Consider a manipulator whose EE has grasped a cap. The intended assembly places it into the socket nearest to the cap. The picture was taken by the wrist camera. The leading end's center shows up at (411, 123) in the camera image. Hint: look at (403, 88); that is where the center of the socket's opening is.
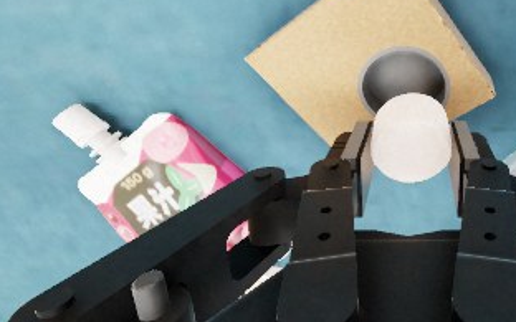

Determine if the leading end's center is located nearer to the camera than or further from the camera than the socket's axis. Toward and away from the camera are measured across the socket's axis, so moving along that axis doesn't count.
further
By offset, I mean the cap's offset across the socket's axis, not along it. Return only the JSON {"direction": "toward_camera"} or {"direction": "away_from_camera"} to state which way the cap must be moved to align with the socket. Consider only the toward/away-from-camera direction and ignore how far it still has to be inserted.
{"direction": "toward_camera"}
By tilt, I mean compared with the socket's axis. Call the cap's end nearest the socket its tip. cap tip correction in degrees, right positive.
4
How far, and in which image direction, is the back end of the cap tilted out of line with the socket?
4° to the right
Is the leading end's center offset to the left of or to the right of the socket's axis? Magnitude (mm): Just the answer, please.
right, 5.4 mm
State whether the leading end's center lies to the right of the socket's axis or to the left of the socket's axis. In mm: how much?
right, 5.4 mm
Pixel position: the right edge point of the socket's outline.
(445, 94)
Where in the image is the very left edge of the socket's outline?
(361, 82)
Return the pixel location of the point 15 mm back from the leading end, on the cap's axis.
(411, 145)
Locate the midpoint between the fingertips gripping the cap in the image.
(411, 148)
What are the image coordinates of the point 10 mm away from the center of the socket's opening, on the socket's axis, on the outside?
(401, 100)
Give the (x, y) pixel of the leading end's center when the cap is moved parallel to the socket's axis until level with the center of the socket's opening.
(412, 111)
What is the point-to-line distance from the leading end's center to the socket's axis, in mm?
12.6 mm
